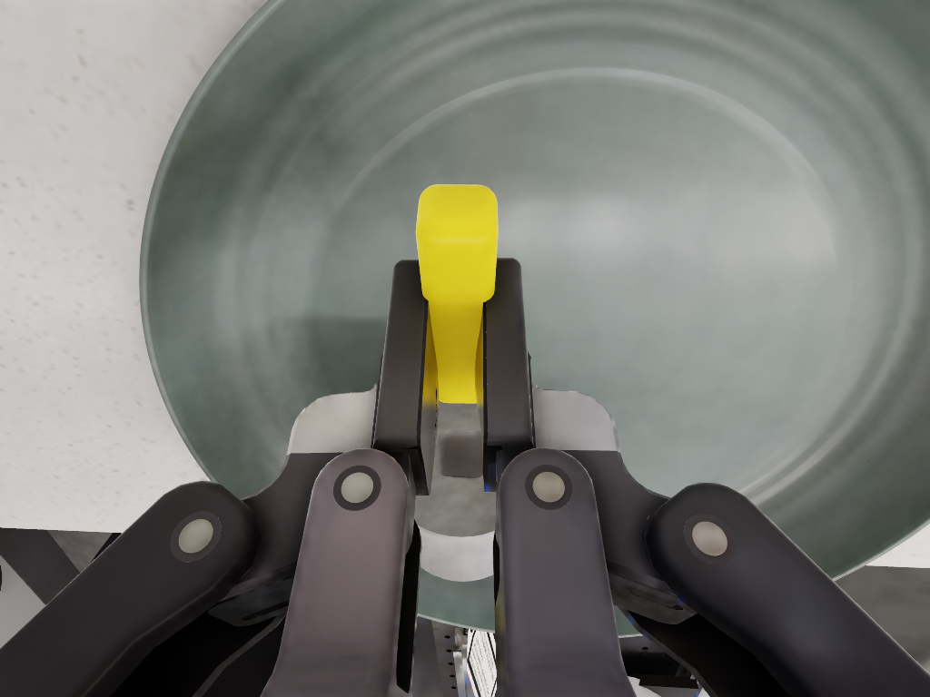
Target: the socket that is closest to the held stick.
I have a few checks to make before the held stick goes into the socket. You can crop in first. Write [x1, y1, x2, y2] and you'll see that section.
[310, 210, 630, 530]
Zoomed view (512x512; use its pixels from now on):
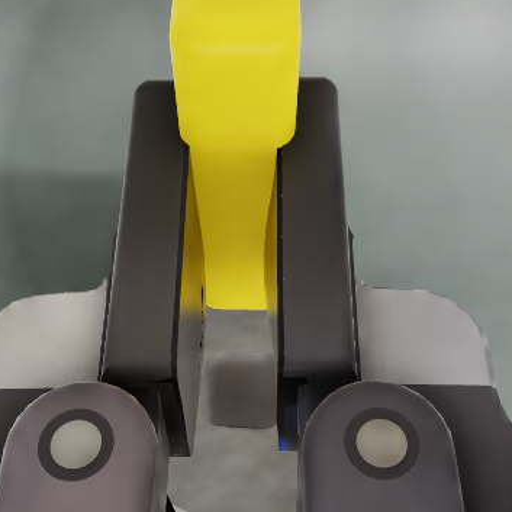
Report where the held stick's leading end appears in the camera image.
(241, 279)
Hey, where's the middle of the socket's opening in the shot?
(243, 388)
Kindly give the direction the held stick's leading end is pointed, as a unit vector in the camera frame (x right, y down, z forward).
[0.00, 0.56, 0.83]
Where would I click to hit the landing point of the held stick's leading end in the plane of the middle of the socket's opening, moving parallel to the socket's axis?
(243, 375)
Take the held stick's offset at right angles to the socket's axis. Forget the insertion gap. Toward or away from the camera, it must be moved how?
Toward the camera
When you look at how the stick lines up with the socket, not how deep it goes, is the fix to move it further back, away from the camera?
No
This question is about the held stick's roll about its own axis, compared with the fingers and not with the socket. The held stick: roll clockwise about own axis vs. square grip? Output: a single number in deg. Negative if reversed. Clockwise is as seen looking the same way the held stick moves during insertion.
1
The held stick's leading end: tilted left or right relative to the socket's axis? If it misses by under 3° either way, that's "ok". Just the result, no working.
ok
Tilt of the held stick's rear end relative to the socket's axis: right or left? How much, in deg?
0°
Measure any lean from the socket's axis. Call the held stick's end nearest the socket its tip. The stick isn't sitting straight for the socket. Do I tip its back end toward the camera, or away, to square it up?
Away
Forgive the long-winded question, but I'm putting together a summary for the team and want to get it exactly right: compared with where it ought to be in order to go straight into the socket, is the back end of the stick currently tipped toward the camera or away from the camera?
Toward
